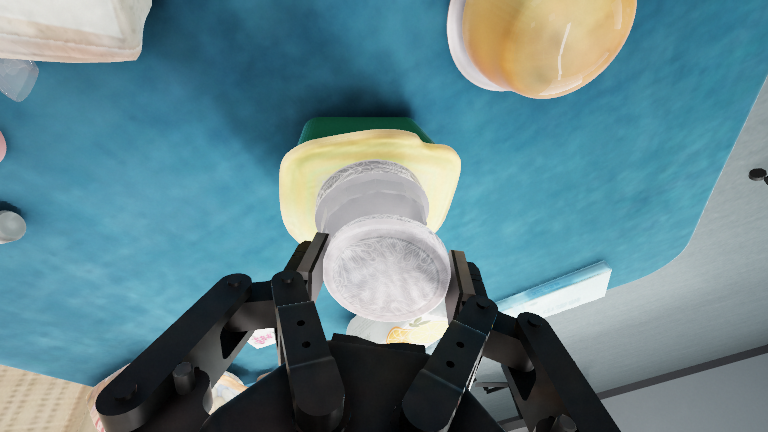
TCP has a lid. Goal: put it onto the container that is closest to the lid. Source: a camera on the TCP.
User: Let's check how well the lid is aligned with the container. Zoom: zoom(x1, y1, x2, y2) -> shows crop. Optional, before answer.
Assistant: zoom(240, 110, 460, 330)
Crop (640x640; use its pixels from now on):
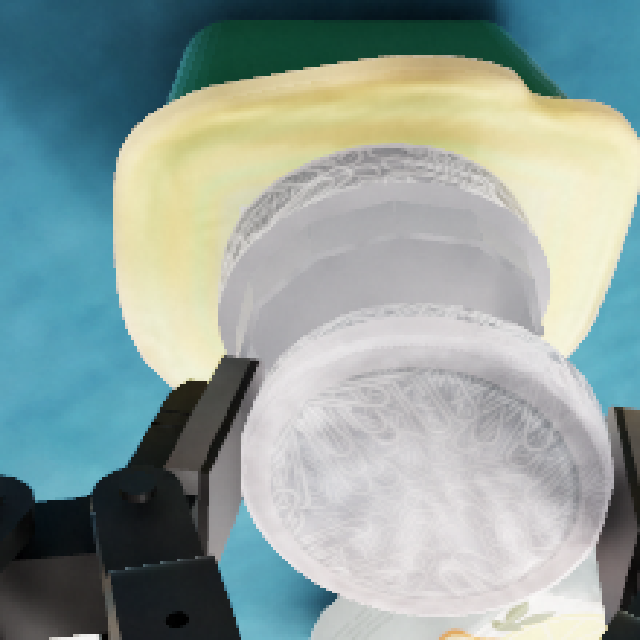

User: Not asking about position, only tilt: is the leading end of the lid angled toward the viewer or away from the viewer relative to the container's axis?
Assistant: Away

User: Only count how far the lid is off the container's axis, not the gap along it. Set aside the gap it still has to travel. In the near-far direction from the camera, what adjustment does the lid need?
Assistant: Move it nearer the camera.

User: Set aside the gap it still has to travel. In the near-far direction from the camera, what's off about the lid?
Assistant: It's too far from the camera.

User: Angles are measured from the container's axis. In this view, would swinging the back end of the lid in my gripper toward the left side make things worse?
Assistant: Yes
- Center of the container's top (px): [394, 347]
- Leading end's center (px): [427, 454]
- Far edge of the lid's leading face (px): [443, 579]
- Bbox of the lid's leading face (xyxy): [251, 302, 609, 579]
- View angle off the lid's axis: 41°
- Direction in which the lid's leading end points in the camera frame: [0.08, -0.54, 0.84]
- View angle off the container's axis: 49°
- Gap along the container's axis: 18.7 mm
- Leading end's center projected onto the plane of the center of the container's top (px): [410, 372]
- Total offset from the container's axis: 8.0 mm
